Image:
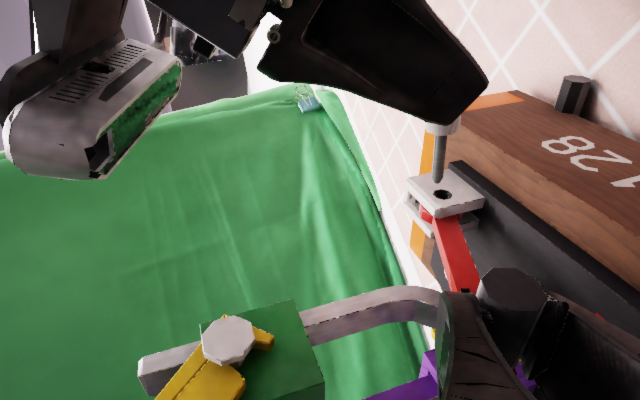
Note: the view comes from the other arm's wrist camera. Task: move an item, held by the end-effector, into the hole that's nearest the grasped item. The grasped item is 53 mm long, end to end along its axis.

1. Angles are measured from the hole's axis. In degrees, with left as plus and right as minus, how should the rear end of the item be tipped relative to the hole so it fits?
-4°
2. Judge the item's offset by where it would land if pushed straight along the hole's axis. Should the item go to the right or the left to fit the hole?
It should go to the right.
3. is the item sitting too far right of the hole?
no
